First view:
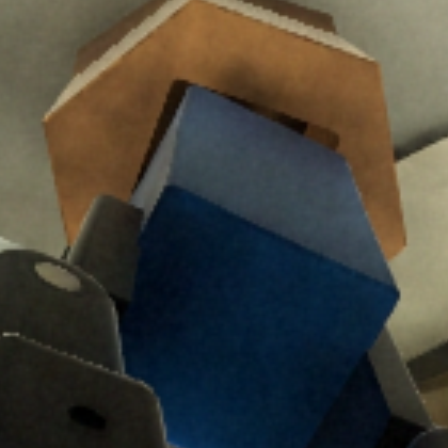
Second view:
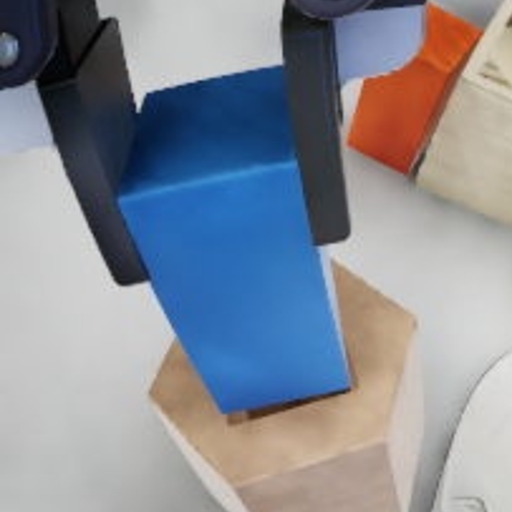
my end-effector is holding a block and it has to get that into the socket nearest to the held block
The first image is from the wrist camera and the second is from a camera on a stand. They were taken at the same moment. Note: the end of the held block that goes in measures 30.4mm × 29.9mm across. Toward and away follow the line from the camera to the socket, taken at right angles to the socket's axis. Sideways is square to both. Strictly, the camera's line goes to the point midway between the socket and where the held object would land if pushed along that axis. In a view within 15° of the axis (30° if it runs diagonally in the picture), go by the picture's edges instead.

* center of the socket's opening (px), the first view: [228, 189]
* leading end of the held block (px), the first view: [231, 195]
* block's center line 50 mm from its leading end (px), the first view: [228, 310]
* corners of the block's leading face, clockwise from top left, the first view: [192, 79], [349, 157], [267, 303], [114, 229]
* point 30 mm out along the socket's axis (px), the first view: [238, 240]
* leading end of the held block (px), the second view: [280, 346]
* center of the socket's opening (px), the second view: [280, 353]
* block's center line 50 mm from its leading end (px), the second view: [223, 167]
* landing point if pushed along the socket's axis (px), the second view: [282, 353]
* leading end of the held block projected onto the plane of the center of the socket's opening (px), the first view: [230, 191]
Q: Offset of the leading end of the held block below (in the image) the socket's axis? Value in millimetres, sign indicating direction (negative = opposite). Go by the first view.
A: 0.4
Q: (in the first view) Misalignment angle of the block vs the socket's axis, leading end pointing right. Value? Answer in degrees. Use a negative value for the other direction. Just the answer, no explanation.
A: 3
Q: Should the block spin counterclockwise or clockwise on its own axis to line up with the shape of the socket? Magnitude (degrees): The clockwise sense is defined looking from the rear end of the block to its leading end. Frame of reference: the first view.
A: counterclockwise, 7 degrees
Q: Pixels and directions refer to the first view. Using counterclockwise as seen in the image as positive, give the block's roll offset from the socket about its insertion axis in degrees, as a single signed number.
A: -7
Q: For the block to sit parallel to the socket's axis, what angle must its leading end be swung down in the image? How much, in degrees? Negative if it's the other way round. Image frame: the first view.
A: 2
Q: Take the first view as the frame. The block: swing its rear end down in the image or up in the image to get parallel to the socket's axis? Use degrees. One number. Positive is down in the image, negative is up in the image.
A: -2
